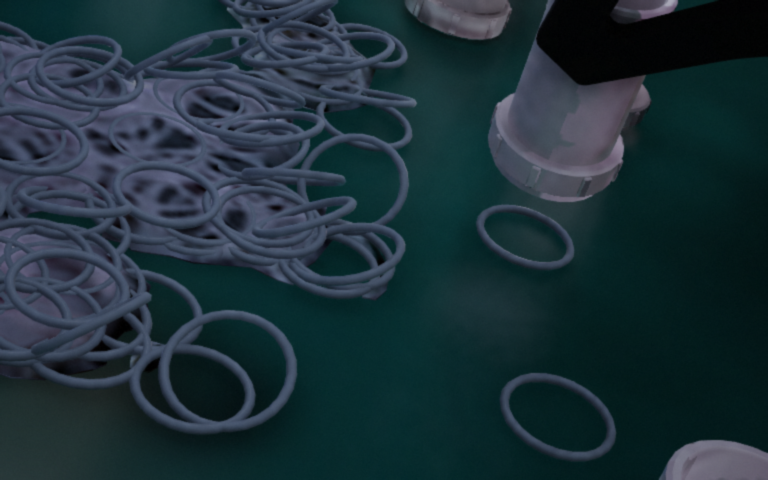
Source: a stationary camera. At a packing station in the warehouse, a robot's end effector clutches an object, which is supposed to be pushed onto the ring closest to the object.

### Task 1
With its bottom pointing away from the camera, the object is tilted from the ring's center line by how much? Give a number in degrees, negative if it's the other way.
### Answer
9.2
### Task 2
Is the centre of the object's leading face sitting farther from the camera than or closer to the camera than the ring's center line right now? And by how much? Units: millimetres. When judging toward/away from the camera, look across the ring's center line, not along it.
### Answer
farther, 0.2 mm
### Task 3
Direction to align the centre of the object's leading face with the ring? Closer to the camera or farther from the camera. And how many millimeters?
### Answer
closer, 0.2 mm
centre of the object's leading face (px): (546, 163)
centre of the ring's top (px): (526, 233)
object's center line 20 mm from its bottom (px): (574, 95)
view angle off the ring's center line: 59.0°
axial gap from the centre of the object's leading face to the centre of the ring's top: 19.1 mm
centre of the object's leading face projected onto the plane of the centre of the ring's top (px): (519, 230)
